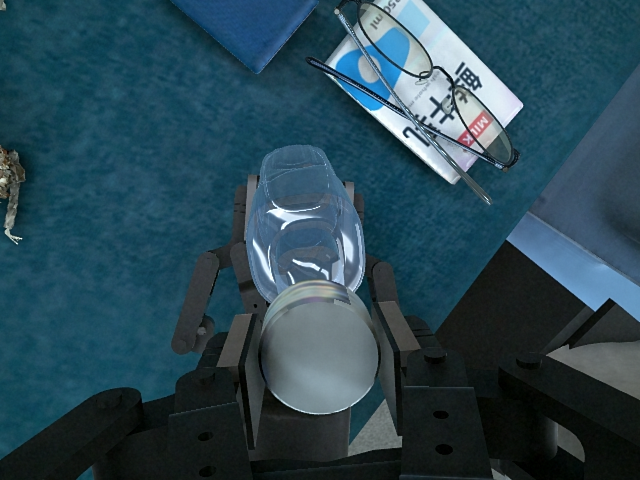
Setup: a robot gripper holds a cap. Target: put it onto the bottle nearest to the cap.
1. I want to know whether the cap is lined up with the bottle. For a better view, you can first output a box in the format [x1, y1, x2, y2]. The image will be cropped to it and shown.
[160, 180, 420, 440]
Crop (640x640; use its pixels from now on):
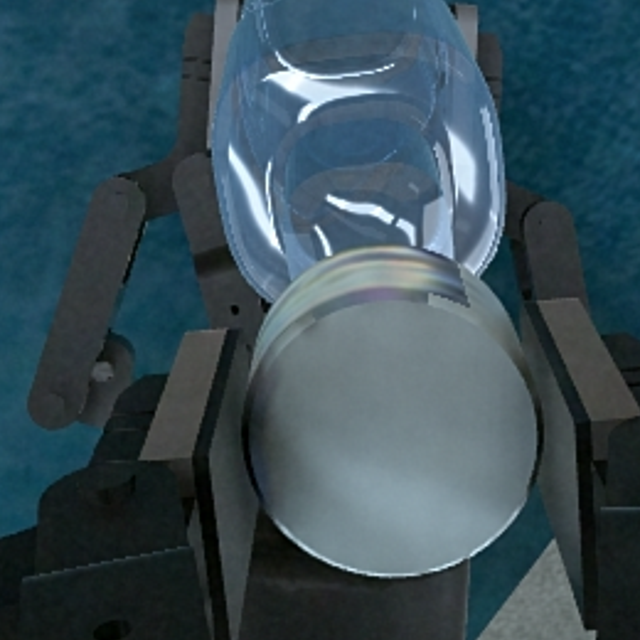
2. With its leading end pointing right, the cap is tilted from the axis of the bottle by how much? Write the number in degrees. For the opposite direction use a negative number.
1
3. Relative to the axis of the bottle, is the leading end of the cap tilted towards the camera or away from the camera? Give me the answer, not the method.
away
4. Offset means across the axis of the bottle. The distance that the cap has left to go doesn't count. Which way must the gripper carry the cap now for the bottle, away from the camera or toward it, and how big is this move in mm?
Toward the camera, 1.7 mm.
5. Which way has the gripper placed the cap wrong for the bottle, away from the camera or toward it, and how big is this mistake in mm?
Away from the camera, 1.7 mm.
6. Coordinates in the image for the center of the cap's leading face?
[388, 376]
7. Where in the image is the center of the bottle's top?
[369, 246]
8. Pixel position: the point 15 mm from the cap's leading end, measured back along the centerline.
[393, 429]
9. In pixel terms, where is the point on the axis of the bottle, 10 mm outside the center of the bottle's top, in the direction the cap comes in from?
[372, 274]
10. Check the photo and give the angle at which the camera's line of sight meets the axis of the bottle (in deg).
24°
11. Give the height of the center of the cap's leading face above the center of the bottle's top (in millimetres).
36.5 mm
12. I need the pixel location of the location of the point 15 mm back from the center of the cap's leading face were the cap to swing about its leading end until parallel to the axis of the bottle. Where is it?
[396, 442]
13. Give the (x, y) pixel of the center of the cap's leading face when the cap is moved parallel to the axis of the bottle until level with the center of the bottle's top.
[372, 256]
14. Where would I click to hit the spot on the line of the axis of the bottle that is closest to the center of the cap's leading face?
[384, 364]
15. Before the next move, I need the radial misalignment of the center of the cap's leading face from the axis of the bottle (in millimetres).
1.8 mm
